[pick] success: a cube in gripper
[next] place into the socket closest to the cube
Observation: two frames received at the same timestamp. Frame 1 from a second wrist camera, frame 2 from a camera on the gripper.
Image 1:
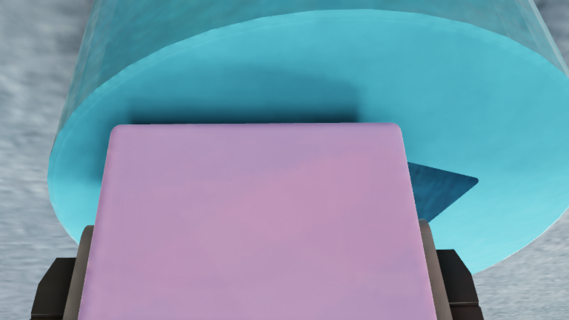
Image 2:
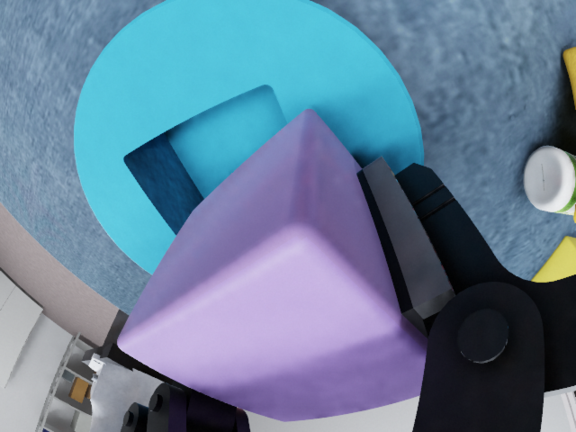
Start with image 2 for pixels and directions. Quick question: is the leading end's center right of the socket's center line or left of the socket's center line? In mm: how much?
24.9 mm right

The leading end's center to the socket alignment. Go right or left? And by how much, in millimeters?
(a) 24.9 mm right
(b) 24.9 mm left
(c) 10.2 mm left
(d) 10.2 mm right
b

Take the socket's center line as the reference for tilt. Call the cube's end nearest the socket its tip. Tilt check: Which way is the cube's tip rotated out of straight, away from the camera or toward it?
The tip is rotated 3° away from the camera.

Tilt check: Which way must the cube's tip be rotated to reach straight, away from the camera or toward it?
The tip must be rotated 3° toward the camera.

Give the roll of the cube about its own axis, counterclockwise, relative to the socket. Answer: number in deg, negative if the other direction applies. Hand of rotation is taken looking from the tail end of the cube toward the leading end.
+21
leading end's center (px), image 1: [258, 192]
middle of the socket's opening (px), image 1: [319, 220]
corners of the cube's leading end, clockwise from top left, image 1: [109, 120], [401, 117], [356, 240], [160, 244]
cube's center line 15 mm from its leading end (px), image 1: [259, 259]
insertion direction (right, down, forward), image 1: [-0.04, -0.80, 0.59]
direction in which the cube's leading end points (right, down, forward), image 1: [-0.03, -0.84, 0.54]
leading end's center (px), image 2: [302, 222]
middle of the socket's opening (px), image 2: [226, 200]
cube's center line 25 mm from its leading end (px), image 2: [297, 283]
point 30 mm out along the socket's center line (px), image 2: [199, 270]
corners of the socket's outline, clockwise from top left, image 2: [121, 158], [269, 82], [333, 241], [205, 271]
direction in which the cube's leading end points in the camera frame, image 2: [0.09, -0.56, 0.82]
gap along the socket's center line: 4.4 mm
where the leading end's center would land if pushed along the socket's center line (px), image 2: [302, 213]
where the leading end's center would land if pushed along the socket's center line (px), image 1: [258, 175]

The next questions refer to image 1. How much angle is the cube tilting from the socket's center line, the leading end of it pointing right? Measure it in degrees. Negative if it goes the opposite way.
+1
